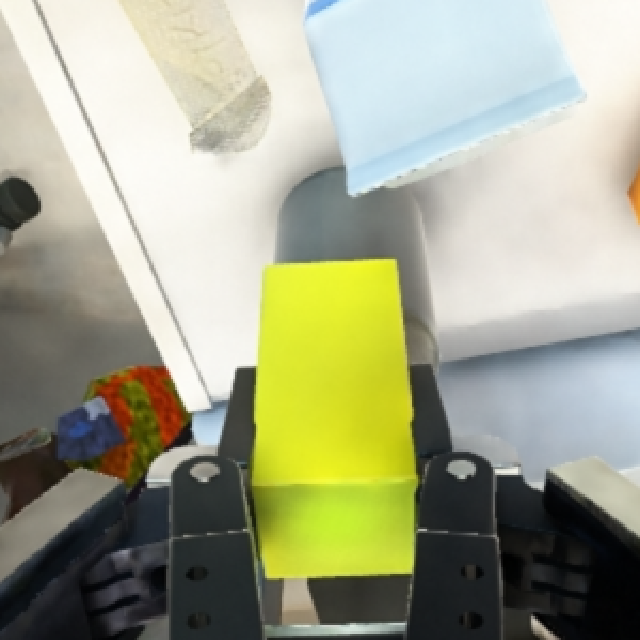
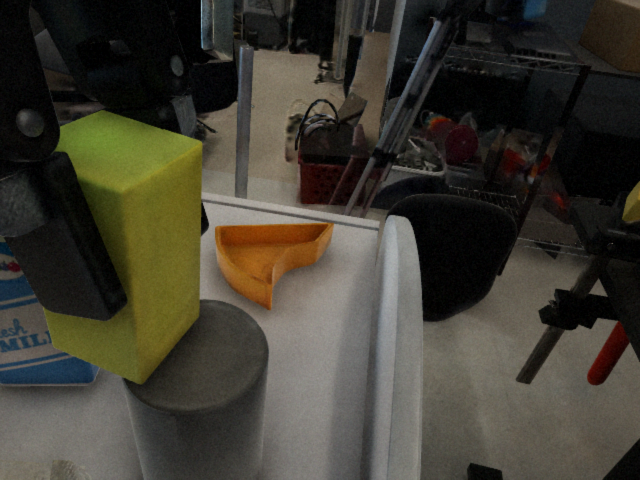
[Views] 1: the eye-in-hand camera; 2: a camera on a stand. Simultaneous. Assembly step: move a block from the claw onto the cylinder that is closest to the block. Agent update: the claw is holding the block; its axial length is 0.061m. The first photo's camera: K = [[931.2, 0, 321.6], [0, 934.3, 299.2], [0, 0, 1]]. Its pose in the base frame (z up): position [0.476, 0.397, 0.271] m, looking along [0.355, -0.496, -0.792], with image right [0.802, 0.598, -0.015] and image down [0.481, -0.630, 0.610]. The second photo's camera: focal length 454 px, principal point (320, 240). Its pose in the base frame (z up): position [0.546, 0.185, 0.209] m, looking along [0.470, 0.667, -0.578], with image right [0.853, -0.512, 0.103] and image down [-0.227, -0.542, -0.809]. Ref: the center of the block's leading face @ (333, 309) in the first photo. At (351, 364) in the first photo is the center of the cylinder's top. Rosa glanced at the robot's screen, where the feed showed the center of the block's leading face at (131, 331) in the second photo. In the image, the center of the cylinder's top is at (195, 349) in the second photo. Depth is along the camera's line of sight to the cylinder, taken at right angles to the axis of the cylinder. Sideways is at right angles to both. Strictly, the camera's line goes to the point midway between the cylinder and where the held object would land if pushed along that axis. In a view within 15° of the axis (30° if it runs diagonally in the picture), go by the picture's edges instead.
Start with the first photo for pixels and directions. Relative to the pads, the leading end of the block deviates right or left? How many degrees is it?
0°

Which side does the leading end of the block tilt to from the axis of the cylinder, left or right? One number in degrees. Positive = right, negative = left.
-1

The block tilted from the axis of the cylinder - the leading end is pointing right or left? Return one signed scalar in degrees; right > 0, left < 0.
-1

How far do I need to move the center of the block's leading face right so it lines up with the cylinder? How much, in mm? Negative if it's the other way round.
4.4

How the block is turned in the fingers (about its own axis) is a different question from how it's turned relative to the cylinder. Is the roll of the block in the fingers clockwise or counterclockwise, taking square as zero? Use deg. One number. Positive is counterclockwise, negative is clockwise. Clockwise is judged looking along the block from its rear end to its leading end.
1

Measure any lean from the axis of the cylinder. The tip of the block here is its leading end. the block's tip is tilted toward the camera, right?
yes

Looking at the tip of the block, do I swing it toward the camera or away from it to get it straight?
Away

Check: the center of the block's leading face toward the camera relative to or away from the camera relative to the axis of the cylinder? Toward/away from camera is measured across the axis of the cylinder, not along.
Toward

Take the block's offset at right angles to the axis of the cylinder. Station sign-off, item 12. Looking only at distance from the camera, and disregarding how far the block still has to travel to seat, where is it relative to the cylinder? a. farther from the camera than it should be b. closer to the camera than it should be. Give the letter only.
b

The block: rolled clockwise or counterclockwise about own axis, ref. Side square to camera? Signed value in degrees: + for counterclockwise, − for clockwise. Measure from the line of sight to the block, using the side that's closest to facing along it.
2
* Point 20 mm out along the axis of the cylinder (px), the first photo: (352, 422)
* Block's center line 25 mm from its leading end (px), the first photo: (334, 388)
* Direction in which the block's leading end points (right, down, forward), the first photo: [-0.01, -0.66, 0.75]
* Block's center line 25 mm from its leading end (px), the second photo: (124, 267)
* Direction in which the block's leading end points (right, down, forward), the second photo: [-0.17, 0.80, 0.58]
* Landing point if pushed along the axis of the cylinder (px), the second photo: (132, 337)
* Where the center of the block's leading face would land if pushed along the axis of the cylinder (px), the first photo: (333, 302)
